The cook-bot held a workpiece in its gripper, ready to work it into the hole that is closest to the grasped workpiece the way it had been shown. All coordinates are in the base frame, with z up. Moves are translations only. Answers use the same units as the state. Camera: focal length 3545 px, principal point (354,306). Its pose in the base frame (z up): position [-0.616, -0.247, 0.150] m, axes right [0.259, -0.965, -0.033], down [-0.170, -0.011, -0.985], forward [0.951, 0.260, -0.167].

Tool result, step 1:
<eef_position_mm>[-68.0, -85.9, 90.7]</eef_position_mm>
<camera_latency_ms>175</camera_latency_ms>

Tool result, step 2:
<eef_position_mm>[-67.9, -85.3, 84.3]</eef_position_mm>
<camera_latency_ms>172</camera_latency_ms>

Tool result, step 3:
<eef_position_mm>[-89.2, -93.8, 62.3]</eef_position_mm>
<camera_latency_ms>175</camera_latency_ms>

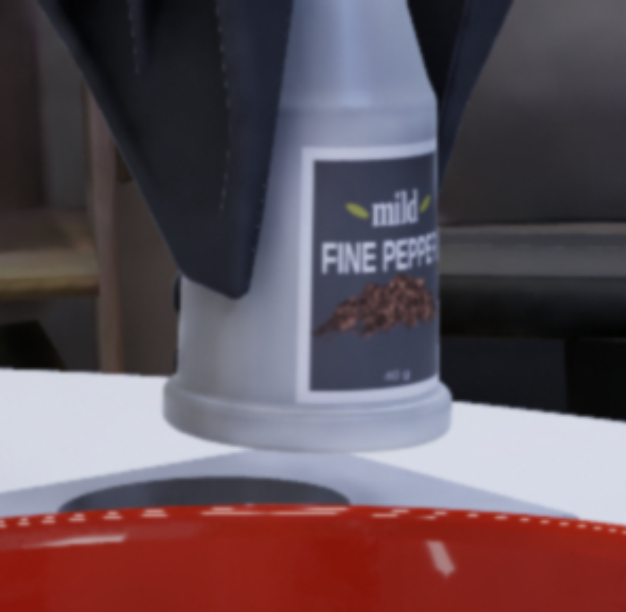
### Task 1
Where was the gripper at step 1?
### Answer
[-68.0, -85.9, 90.7]
